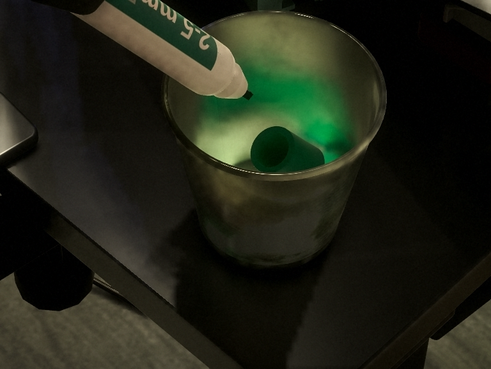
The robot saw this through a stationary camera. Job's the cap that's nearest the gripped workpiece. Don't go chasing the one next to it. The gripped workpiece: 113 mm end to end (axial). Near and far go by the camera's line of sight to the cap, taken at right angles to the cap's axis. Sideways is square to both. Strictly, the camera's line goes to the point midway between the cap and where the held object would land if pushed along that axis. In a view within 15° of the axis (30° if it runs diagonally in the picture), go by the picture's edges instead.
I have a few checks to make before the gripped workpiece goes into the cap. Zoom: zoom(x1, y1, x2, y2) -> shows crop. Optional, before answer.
zoom(160, 20, 360, 220)
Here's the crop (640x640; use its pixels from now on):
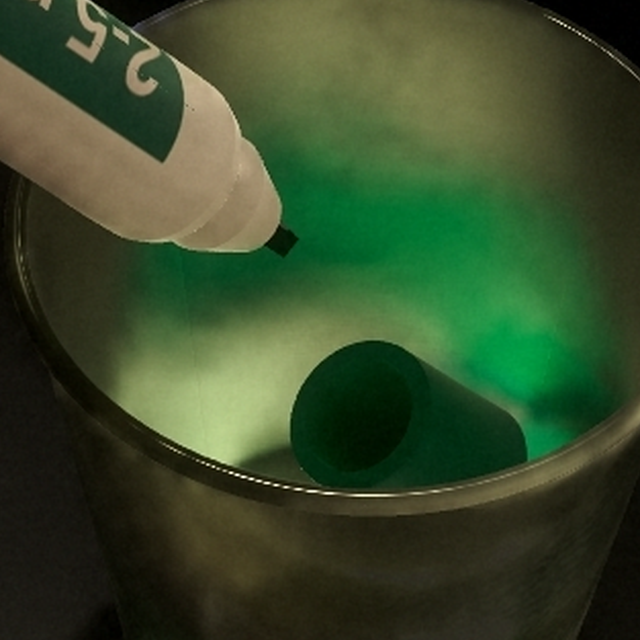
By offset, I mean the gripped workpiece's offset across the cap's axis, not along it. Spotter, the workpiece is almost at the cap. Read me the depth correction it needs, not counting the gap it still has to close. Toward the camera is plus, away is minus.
-1.0 mm
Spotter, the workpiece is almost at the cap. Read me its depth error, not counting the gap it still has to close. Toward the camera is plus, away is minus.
+1.0 mm
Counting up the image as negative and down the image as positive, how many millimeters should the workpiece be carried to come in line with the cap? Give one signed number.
+9.7 mm
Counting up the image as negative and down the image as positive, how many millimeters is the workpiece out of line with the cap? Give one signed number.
-9.7 mm
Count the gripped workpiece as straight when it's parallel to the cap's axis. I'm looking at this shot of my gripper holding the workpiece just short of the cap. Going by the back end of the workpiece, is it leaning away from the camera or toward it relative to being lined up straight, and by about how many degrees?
Away from the camera, 3.8°
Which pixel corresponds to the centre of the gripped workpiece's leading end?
[284, 239]
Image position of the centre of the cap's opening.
[358, 414]
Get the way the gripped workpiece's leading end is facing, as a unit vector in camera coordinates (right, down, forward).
[0.54, 0.32, 0.78]
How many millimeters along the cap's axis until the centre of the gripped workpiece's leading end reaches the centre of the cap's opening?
29.0 mm
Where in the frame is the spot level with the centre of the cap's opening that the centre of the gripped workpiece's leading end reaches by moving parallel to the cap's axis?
[420, 342]
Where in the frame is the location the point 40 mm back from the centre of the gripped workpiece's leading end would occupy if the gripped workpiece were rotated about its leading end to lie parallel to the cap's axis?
[74, 82]
